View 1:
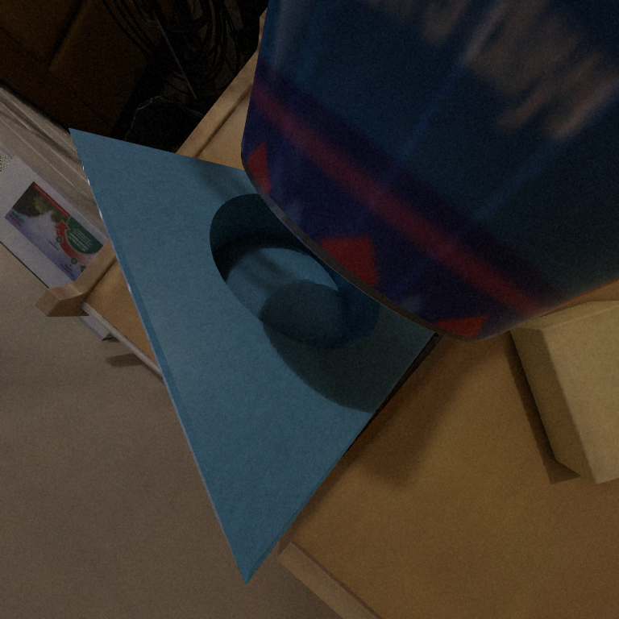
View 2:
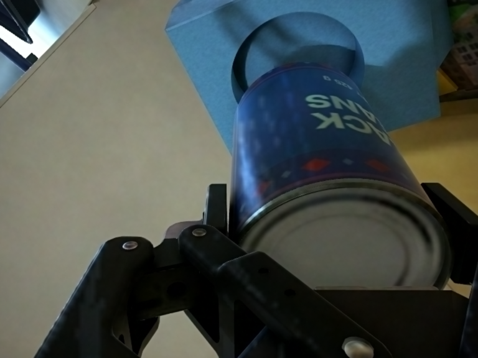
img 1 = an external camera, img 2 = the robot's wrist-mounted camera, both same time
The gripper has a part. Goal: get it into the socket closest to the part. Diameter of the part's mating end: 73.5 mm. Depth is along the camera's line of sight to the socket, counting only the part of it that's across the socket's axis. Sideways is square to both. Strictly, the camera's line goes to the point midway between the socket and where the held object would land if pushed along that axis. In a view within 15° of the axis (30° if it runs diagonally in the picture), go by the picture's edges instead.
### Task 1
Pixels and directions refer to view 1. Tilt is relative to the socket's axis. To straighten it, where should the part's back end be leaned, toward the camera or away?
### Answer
It should be leaned toward the camera.
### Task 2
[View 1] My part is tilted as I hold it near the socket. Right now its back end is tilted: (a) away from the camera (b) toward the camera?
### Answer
a
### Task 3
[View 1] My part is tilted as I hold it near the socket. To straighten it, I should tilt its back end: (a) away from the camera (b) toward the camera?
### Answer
b
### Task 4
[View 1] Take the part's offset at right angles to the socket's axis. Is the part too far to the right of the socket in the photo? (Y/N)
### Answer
Y
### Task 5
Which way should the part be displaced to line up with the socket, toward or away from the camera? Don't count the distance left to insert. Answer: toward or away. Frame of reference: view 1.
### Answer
away
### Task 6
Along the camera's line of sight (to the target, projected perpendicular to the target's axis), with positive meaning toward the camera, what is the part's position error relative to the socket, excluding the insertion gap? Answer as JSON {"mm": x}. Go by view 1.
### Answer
{"mm": 10.2}
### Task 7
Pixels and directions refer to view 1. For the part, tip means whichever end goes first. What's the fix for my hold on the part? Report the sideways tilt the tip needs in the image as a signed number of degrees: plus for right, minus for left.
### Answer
-6°
